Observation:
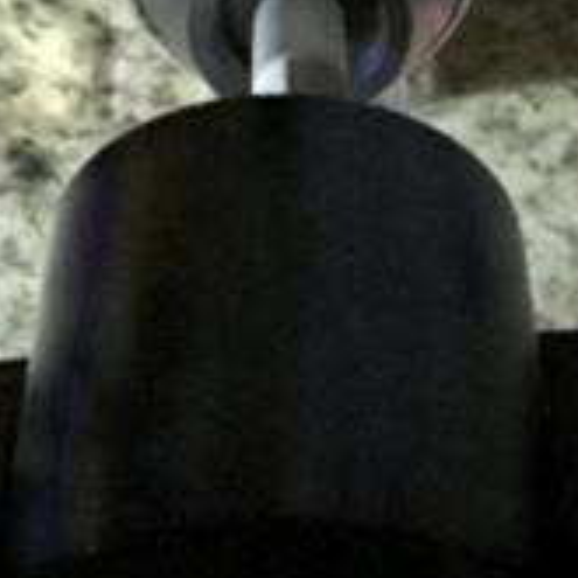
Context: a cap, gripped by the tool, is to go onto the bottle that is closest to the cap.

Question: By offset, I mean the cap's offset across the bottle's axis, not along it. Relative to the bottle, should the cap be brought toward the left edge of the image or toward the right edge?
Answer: It should be brought toward the right edge.

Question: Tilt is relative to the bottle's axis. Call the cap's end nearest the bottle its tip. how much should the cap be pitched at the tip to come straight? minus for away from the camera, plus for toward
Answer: -7°

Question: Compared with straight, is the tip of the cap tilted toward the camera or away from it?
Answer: The tip is tilted 7° toward the camera.

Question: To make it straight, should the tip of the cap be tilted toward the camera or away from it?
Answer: The tip should be tilted 7° away from the camera.
